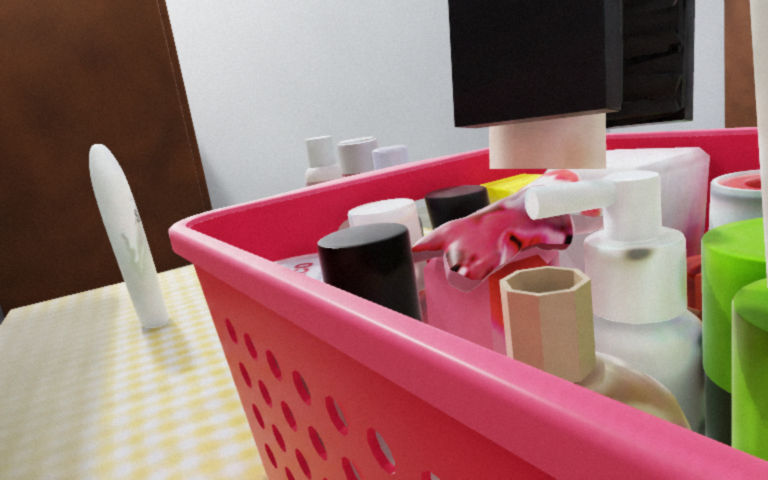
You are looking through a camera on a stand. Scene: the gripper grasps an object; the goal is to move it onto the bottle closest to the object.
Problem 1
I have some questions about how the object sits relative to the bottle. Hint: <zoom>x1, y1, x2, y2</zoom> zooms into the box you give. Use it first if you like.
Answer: <zoom>400, 40, 690, 330</zoom>
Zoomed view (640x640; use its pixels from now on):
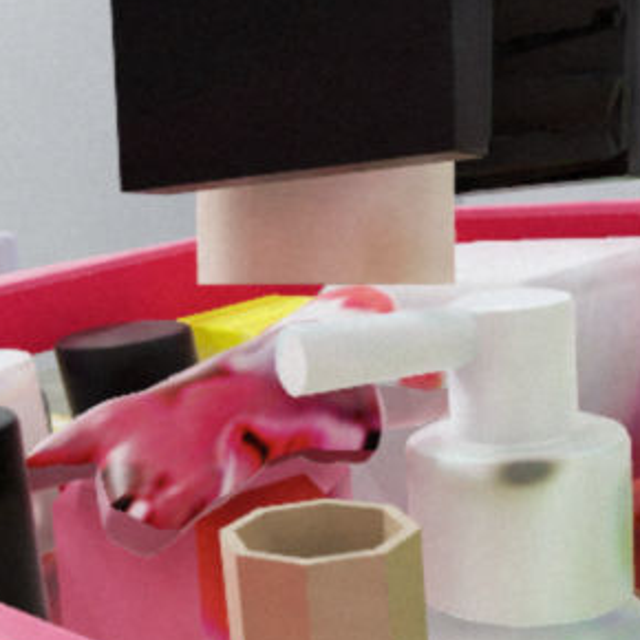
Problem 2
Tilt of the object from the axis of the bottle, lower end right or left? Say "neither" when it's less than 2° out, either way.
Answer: left
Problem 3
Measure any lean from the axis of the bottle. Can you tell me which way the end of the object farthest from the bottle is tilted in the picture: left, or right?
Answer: Right
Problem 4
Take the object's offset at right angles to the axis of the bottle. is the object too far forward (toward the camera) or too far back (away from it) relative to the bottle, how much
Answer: too far forward, 2.7 mm
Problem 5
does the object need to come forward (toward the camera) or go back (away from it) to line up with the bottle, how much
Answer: back, 2.7 mm
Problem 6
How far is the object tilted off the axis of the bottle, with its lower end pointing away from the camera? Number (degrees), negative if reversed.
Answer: -9
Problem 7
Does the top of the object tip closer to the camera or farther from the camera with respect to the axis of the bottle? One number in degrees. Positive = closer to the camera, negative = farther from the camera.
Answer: -9
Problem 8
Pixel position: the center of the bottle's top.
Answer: (315, 529)
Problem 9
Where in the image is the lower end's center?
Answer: (323, 284)
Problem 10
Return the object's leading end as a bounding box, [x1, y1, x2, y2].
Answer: [197, 283, 455, 284]
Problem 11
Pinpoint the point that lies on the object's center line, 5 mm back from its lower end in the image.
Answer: (324, 231)
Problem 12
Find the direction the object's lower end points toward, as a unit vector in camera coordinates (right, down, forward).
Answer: [0.00, 0.99, 0.12]
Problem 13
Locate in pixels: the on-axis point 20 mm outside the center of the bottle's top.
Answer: (299, 339)
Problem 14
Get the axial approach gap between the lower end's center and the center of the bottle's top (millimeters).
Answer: 25.6 mm
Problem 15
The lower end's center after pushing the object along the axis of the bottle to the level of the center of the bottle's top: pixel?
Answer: (343, 536)
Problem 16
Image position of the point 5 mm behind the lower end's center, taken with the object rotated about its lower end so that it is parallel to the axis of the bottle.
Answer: (318, 232)
